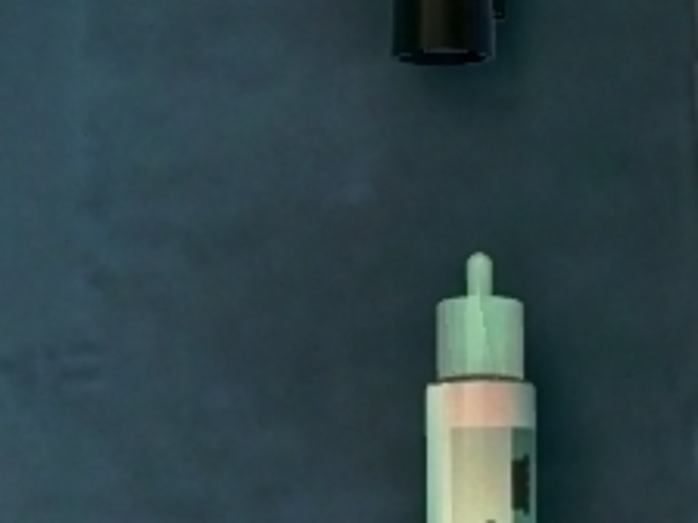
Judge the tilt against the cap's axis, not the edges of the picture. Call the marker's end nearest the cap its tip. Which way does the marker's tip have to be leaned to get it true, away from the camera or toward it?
Toward
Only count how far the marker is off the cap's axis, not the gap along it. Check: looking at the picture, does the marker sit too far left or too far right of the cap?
Too far right
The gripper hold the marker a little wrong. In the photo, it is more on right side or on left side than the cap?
Right side
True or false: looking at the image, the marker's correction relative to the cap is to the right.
False
